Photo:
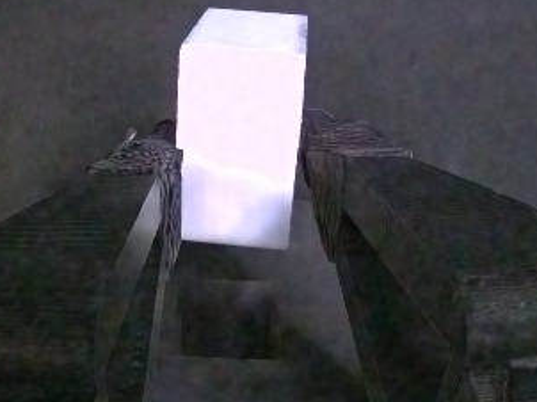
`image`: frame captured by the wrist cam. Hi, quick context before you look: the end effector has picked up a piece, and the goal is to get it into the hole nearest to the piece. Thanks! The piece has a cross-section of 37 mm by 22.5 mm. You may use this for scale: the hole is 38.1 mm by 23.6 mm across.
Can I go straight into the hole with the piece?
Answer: No. Swing the piece's rear end 8° away from the camera, pivoting on its leading end. Turn it 5° counterclockwise, as seen from its rear end. Move the piece 1.5 mm left and 2.0 mm away from the camera. Then push it straight in.
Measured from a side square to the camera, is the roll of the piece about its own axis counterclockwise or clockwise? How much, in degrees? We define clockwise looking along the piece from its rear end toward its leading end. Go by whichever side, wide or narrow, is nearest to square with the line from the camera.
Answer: Clockwise, 4°
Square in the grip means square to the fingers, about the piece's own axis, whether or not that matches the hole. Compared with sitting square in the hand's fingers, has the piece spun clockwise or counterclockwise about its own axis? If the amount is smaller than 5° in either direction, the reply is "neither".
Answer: Clockwise
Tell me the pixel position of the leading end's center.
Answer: (239,205)
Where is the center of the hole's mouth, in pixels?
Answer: (226,314)
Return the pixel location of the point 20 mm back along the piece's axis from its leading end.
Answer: (245,118)
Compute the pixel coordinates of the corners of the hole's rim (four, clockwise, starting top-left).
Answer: (181,277), (274,281), (283,359), (167,354)
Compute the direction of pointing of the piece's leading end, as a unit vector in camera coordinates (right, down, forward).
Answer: [-0.06, 0.97, 0.25]
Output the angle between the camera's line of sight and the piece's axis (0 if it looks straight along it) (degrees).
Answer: 63°
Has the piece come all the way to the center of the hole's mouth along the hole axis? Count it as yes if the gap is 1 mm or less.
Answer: No
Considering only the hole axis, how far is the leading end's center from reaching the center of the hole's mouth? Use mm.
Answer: 27.7 mm
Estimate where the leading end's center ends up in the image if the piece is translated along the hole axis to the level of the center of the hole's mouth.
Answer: (233,319)
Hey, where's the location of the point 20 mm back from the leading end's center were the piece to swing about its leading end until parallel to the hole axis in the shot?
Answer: (244,114)
